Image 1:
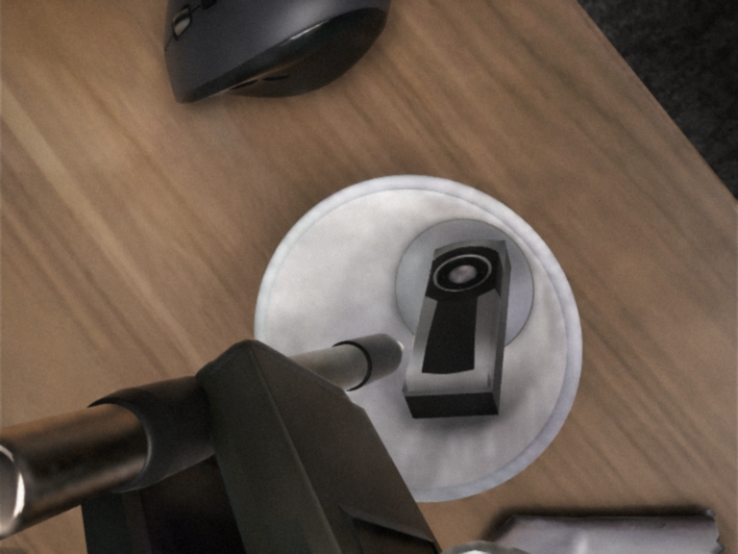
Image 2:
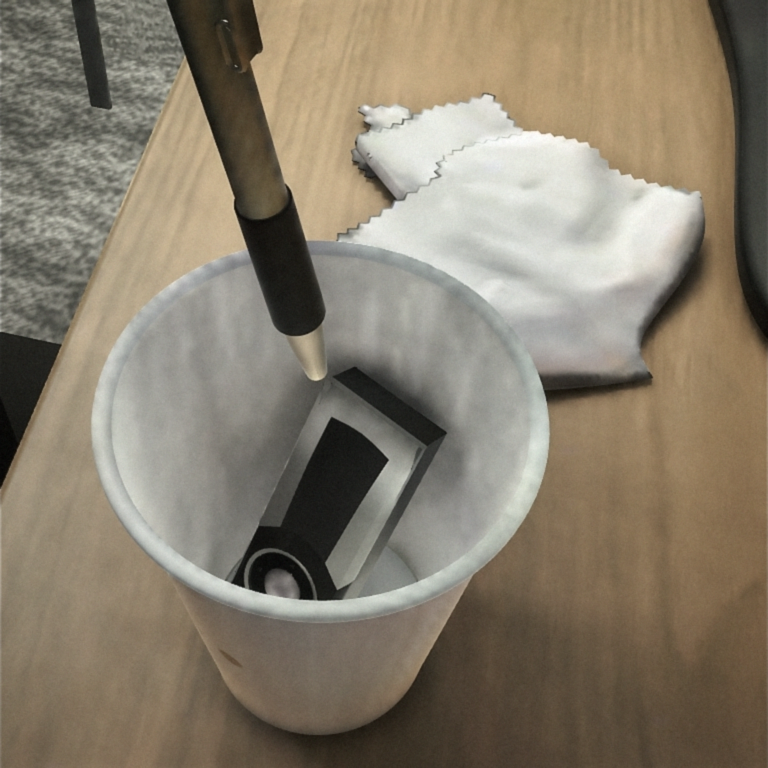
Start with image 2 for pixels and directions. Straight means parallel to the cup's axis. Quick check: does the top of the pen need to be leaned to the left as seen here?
No.
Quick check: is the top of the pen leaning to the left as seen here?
Yes.
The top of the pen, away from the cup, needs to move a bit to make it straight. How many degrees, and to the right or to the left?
10° to the right
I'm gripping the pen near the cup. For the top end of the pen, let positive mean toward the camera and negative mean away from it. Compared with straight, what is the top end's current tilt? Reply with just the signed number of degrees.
4
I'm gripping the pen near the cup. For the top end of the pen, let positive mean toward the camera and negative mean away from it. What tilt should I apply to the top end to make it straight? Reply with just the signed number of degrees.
-4
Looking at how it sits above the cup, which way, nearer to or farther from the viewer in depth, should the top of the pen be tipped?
Away from the viewer
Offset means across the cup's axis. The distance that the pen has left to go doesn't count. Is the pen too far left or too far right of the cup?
left
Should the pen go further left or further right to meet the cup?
right
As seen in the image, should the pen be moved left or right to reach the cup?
Right
